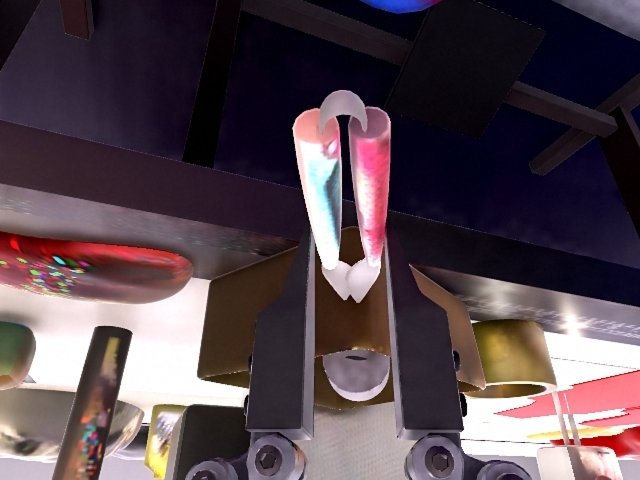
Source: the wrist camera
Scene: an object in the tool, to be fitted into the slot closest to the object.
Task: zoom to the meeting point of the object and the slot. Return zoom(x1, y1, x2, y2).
zoom(290, 230, 440, 380)
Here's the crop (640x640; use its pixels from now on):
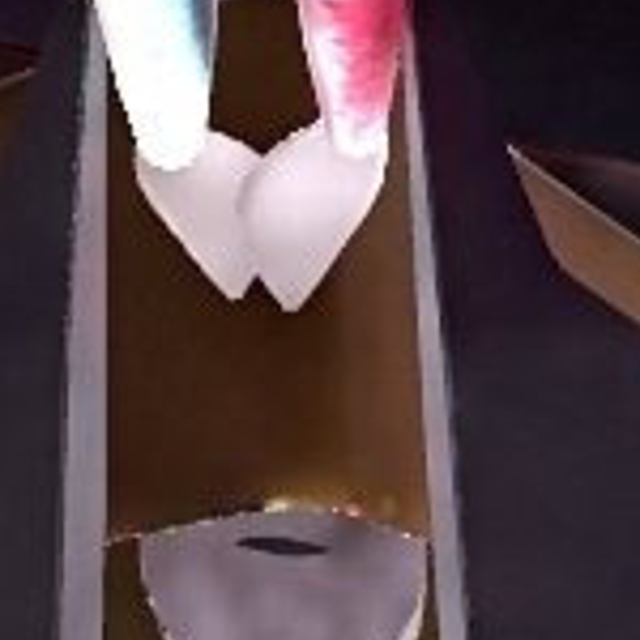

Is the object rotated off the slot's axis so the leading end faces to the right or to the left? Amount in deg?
Left, 1°

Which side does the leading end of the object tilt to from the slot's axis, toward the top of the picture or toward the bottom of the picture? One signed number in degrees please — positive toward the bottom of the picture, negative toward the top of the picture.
+1

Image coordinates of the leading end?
[263, 304]

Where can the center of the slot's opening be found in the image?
[281, 546]

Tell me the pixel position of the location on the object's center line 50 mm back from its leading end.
[243, 38]

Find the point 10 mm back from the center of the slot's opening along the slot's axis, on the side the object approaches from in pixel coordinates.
[278, 527]

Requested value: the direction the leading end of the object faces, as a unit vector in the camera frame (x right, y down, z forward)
[0.09, 0.51, 0.85]

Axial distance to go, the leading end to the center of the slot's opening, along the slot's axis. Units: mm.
Unclear when looking along the axis: roughly 72 to 100 mm. A look from the side would help.

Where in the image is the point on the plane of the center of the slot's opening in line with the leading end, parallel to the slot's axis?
[299, 548]

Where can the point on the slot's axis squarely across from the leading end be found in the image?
[238, 302]
